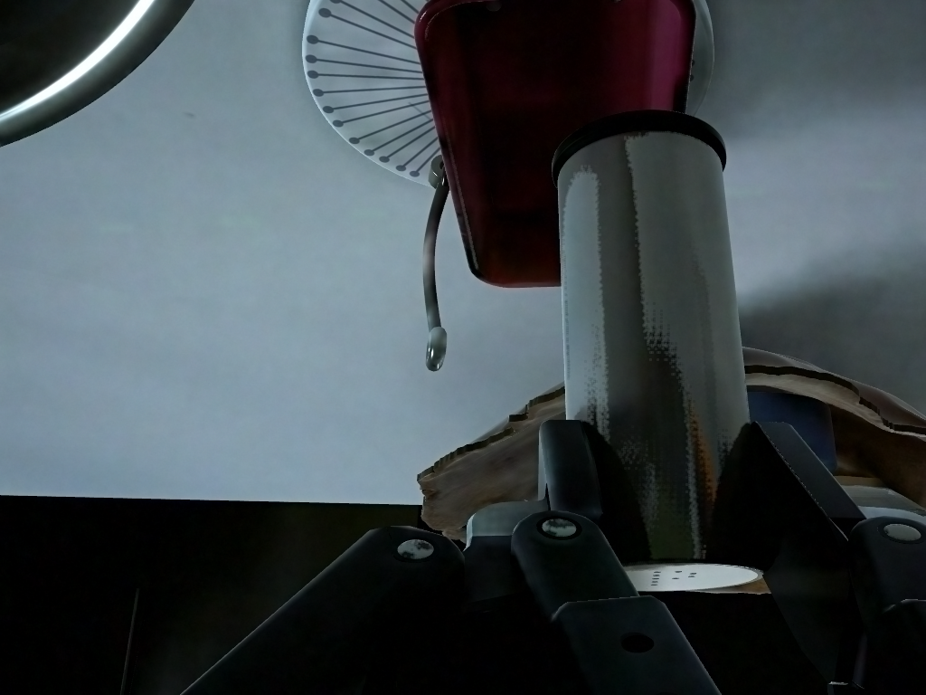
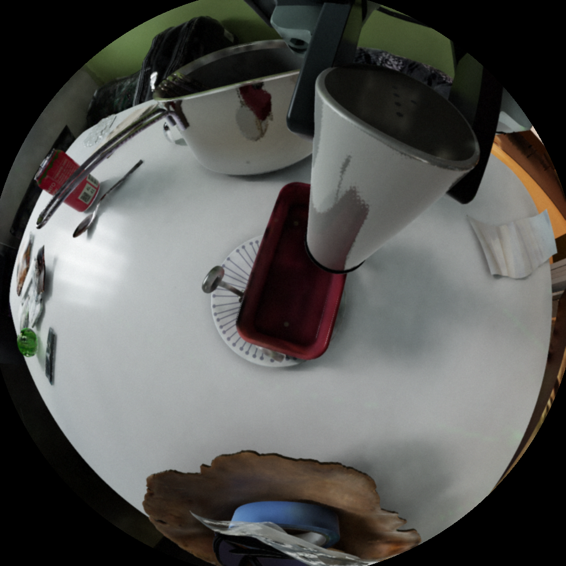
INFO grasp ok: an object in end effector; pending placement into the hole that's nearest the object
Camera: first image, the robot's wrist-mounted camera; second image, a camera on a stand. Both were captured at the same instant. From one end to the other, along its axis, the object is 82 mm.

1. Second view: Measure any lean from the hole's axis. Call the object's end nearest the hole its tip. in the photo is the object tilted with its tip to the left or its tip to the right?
left

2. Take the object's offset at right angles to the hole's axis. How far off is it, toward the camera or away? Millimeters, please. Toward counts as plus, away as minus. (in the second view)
-10.9 mm

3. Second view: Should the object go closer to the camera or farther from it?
Closer

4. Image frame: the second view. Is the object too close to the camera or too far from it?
Too far

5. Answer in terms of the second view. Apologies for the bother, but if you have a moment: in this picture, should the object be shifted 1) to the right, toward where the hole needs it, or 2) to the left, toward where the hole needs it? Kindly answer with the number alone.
2

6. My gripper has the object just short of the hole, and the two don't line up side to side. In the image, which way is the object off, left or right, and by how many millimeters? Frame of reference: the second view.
Right, 15.8 mm

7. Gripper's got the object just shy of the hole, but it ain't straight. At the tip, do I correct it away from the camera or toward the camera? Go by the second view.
Toward

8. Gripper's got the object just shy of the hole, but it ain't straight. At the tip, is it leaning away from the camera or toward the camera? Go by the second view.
Away

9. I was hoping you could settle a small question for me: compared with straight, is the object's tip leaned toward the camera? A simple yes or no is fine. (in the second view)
No
